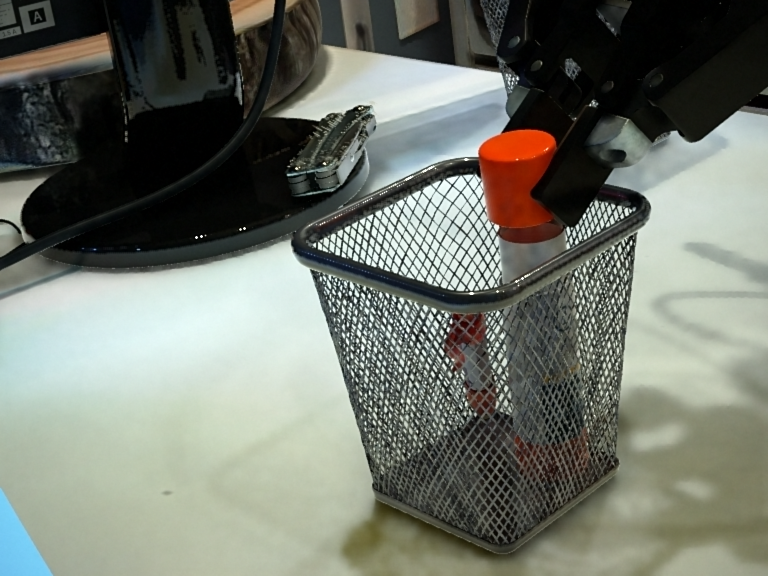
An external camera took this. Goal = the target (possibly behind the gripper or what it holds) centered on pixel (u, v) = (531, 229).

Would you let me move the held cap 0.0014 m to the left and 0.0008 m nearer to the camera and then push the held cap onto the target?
Not yet. That move goes the wrong way. Tilt the held cap's upper end 3 degrees to the right and 3 degrees further from the camera, pivoting on its lower end. Move the held cap 0.0014 m to the right and 0.0008 m nearer to the camera. Then guide it straight on.

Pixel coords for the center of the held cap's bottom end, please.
(525, 210)

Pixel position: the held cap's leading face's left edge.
(487, 215)

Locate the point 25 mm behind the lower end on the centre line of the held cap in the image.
(516, 145)

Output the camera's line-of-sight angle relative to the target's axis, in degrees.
66 degrees

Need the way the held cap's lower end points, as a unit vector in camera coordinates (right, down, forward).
[0.17, 0.87, 0.46]

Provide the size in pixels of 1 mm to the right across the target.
2.9

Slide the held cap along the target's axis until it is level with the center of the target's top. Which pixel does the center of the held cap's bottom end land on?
(527, 228)

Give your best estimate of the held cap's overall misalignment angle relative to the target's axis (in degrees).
4 degrees
